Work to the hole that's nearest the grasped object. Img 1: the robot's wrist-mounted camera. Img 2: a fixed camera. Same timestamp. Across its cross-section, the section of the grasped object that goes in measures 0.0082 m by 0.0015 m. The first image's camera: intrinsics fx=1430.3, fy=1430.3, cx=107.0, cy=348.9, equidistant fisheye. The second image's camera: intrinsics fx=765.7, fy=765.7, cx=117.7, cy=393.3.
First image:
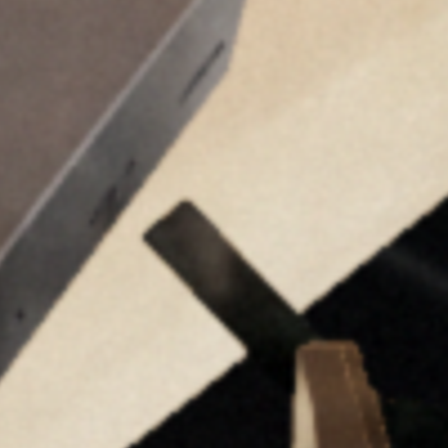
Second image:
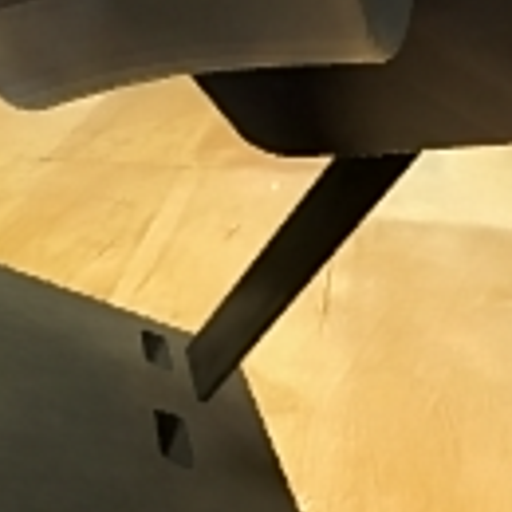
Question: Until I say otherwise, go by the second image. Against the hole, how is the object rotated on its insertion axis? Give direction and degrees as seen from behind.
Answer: Anticlockwise 12°
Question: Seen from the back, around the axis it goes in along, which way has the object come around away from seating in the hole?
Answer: Counterclockwise
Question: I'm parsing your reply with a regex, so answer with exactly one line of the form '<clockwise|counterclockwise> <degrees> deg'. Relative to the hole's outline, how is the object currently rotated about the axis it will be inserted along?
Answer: counterclockwise 12 deg
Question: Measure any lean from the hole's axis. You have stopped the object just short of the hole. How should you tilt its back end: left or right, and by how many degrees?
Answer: Left, 10°
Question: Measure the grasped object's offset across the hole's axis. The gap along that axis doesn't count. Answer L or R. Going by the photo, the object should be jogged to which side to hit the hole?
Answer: R
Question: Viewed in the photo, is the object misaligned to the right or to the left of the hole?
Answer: Left
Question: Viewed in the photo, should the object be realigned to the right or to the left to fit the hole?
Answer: Right
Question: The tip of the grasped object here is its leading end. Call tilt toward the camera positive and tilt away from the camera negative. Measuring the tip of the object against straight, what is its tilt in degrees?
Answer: -10°
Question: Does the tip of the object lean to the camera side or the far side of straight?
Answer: It leans to the far side, by 10°.
